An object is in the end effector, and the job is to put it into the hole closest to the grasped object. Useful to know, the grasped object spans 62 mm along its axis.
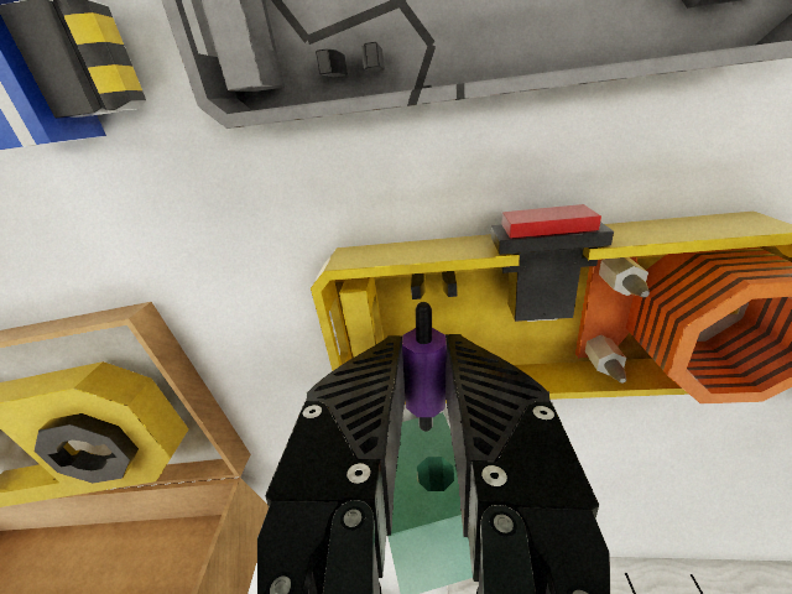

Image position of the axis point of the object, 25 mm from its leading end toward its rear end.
(424, 384)
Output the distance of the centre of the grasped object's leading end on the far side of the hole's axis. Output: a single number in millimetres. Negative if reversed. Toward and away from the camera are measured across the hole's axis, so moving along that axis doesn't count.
0
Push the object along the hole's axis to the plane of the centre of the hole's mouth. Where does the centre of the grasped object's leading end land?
(430, 474)
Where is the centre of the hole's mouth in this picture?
(435, 473)
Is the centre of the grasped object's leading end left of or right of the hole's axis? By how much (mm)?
left, 2 mm
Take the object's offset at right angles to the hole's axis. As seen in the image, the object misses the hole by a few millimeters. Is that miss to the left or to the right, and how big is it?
To the left, 2 mm
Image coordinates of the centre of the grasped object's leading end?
(425, 428)
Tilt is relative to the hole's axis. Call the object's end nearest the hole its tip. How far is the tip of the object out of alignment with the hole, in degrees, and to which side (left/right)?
3.1 degrees, left
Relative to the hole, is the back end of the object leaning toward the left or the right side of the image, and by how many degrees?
Toward the right side, 3.1 degrees
